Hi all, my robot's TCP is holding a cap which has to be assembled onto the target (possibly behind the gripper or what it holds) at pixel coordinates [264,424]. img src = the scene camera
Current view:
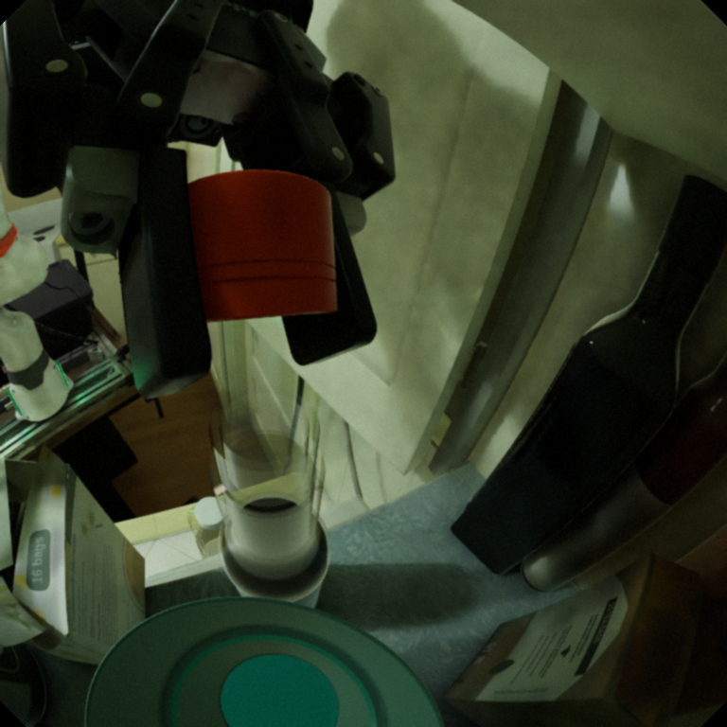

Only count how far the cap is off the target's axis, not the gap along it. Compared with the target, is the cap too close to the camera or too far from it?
Too far

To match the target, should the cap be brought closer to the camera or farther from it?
Closer

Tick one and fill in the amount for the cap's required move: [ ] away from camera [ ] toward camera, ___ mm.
Toward camera, 2.3 mm

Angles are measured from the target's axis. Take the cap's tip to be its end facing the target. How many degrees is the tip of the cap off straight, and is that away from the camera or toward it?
32°, toward the camera

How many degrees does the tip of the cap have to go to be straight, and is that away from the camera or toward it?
32°, away from the camera

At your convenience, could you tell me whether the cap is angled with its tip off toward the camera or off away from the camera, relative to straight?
Toward

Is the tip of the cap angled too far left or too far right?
Too far right

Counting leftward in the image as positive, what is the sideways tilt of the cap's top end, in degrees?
4°

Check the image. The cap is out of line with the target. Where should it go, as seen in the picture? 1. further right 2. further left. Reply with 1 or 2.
1
